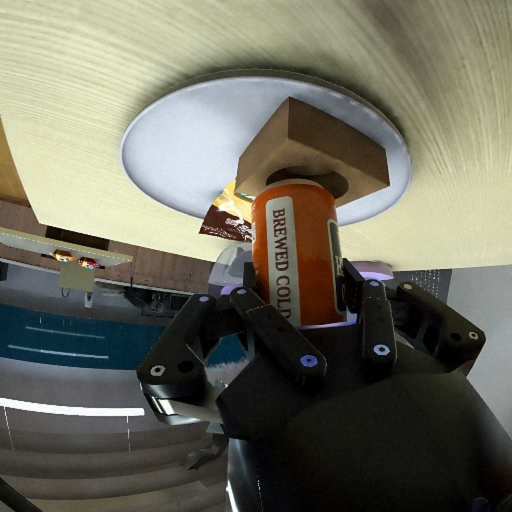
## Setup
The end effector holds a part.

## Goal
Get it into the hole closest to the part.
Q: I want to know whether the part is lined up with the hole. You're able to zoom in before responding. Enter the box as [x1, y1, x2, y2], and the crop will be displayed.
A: [160, 130, 390, 360]
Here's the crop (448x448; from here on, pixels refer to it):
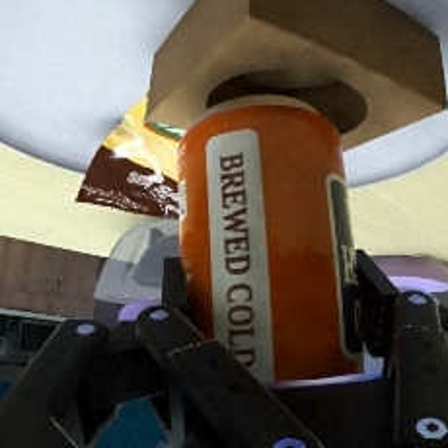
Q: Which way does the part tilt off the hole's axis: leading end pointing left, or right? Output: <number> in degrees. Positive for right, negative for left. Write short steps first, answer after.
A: Leading end at [257, 126]
50 mm back along its center line: [268, 263]
If it were straight, that would be at [248, 264]
The difference has a component of 19.8 px right
At about 3.01 px/mm, that's 19.8 / 3.01 = 6.6 mm
Its back end leans asin(6.6 / 50) = 8° that way, so its leading end points left
=> -8
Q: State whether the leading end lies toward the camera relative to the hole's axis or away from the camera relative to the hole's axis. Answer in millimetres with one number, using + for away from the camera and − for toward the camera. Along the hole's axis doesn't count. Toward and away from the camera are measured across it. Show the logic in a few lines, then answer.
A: Leading end at [257, 126], hole at [286, 110]
Gap along the axis ≈ 6.2 mm
Pushed straight in, it lands at [257, 111]
Its miss has a component of 1.9 px away from the camera
Scale that way ≈ 1.21 px/mm
Offset = 1.9 / 1.21 = 1.6 mm
=> 1.6
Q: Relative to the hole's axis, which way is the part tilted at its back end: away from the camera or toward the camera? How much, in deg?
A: Toward, 3 degrees
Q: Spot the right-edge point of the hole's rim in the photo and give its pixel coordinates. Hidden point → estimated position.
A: [366, 116]
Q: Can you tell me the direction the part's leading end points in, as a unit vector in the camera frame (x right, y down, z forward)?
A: [-0.03, -0.97, 0.24]
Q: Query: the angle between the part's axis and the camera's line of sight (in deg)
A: 63 degrees
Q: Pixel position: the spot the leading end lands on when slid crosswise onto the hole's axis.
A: [286, 126]
